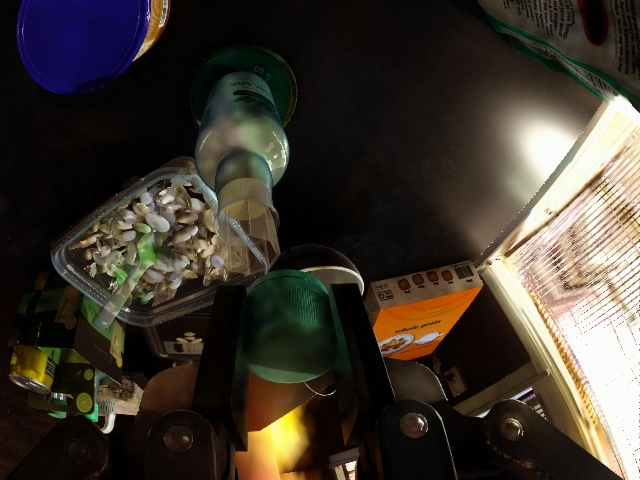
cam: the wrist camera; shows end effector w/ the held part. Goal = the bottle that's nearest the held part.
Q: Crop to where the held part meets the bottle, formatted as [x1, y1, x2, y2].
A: [160, 180, 400, 420]
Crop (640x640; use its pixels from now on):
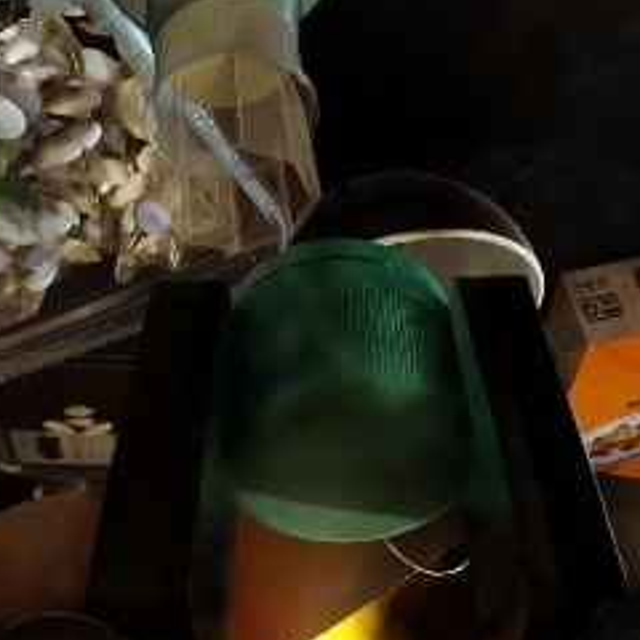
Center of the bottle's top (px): (239, 201)
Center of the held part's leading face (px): (339, 326)
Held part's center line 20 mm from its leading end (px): (345, 468)
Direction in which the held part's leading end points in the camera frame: [-0.11, -0.51, 0.86]
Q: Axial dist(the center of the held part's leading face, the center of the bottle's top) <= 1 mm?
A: No
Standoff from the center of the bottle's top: 19.0 mm
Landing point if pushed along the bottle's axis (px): (314, 201)
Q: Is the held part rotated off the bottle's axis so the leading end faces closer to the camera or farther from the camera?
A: Farther
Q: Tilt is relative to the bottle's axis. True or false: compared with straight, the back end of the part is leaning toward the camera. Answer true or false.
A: true
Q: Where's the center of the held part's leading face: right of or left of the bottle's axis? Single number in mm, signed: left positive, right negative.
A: -9.4
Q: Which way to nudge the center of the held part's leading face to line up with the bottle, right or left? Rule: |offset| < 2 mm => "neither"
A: Left
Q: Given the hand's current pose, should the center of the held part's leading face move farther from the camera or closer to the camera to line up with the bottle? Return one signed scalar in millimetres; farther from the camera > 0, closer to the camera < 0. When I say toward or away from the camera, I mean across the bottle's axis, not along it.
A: -2.1
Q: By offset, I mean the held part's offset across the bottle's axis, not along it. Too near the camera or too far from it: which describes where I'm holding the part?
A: Too far from it.
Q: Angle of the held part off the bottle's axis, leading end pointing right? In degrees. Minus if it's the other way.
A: 7
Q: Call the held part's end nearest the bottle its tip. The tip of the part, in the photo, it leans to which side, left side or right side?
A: right
